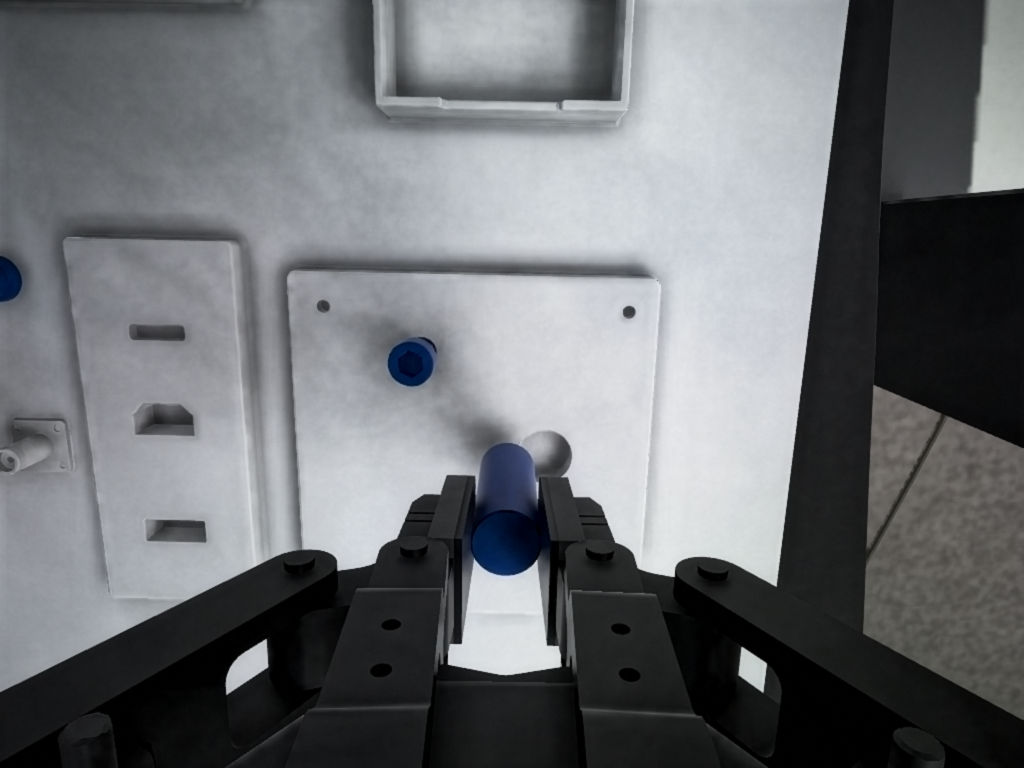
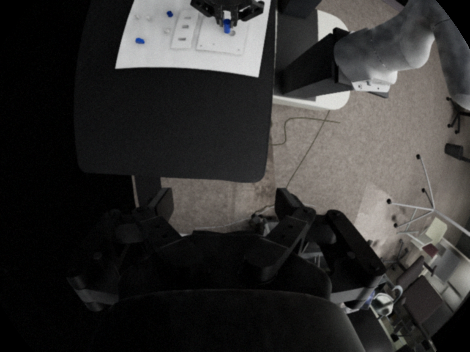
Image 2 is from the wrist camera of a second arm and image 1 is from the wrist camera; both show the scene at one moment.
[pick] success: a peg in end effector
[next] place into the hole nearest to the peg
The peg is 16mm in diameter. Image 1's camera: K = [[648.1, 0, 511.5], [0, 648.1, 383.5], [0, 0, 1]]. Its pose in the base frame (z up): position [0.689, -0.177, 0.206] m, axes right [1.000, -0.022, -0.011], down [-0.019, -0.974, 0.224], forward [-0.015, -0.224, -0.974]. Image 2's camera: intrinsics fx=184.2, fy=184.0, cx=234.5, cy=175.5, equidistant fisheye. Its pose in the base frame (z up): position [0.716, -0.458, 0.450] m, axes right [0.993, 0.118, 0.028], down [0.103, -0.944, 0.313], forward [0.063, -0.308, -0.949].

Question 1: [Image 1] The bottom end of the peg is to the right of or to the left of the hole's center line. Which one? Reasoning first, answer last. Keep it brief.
Leading end at x=507, y=468, hole at x=543, y=456
Gap along the axis ≈ 9.9 mm
Pushed straight in, it lands at x=507, y=457
Its miss has a component of 35.9 px left
Scale that way ≈ 3.21 px/mm
Offset = 35.9 / 3.21 = 11.2 mm
=> Left

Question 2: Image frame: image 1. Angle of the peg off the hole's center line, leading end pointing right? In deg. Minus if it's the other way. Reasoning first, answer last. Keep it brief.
Leading end at x=507, y=468
30 mm back along its center line: x=506, y=509
If it were straight, that would be at x=505, y=510
The difference has a component of 1.5 px right
At about 3.98 px/mm, that's 1.5 / 3.98 = 0.4 mm
Its back end leans asin(0.4 / 30) = 1° that way, so its leading end points left
=> -1

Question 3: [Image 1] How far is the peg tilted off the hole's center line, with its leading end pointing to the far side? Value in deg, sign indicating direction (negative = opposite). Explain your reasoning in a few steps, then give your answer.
If it were straight, the peg would be seen about 20° from end-on
It's seen about 20° from end-on
Its back end leans 20 - 20 = 0°
=> 0
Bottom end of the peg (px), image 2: x=227, y=30
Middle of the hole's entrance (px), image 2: x=231, y=33
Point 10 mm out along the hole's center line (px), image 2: x=231, y=31
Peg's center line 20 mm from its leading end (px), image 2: x=227, y=27
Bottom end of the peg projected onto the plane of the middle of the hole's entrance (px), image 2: x=227, y=32

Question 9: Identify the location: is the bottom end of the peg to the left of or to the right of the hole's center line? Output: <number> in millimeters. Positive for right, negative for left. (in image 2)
-11.1
